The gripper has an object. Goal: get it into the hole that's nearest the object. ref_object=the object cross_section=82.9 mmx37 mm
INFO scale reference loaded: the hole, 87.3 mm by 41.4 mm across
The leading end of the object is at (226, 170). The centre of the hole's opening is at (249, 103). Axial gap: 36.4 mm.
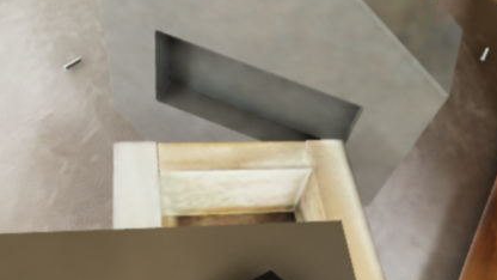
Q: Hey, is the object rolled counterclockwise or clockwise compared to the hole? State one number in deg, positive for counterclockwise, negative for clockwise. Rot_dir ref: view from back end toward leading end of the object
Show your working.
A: Across its leading end, its midline runs from (116, 172) to (329, 168)
Matched to the hole, that would run from (116, 172) to (329, 168)
So it's rolled about 0°
=> 0
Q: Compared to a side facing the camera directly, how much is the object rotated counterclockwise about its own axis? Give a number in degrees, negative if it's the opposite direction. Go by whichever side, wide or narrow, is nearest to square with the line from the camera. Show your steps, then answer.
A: Across its leading end, its midline runs from (116, 172) to (329, 168)
Square to the camera, that would run from (120, 185) to (333, 155)
So it's rolled about 12° clockwise
=> -12
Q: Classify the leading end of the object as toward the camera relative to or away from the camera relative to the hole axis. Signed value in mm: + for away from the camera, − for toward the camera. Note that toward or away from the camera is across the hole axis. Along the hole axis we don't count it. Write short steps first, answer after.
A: Leading end at (226, 170), hole at (249, 103)
Gap along the axis ≈ 36.4 mm
Pushed straight in, it lands at (258, 105)
Its miss has a component of 2.4 px toward the camera
Scale that way ≈ 1.61 px/mm
Offset = 2.4 / 1.61 = 1.5 mm
=> -1.5
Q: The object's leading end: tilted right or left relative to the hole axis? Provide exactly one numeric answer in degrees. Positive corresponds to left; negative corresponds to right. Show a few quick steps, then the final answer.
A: Leading end at (226, 170)
20 mm back along its center line: (233, 215)
If it were straight, that would be at (206, 211)
The difference has a component of 24.8 px right
At about 2.75 px/mm, that's 24.8 / 2.75 = 9.0 mm
Its back end leans asin(9.0 / 20) = 27° that way, so its leading end points left
=> +27
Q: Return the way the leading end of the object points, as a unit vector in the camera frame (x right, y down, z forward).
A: [-0.12, -0.85, 0.52]
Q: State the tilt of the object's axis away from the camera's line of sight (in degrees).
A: 54 degrees
